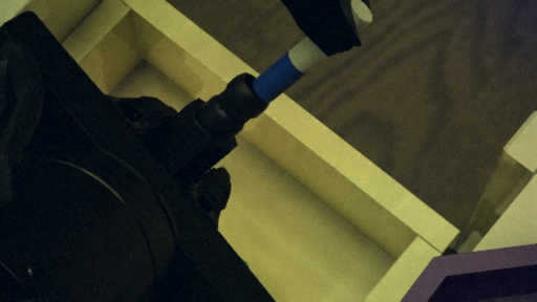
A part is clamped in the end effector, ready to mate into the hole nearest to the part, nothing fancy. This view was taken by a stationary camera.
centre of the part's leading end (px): x=261, y=91
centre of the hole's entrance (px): x=256, y=88
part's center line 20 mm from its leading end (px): x=306, y=55
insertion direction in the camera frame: [-0.72, 0.59, 0.37]
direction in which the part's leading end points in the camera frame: [-0.67, 0.52, 0.52]
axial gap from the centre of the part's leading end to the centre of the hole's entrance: 1.1 mm
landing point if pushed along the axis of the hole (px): x=259, y=93
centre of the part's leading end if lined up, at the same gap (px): x=259, y=86
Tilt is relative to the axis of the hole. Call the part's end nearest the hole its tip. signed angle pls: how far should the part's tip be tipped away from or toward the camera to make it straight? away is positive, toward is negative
-10°
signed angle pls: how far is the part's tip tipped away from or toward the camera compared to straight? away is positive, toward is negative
+10°
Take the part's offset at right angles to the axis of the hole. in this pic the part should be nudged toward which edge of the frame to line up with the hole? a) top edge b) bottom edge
a
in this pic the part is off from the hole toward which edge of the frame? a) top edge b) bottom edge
b
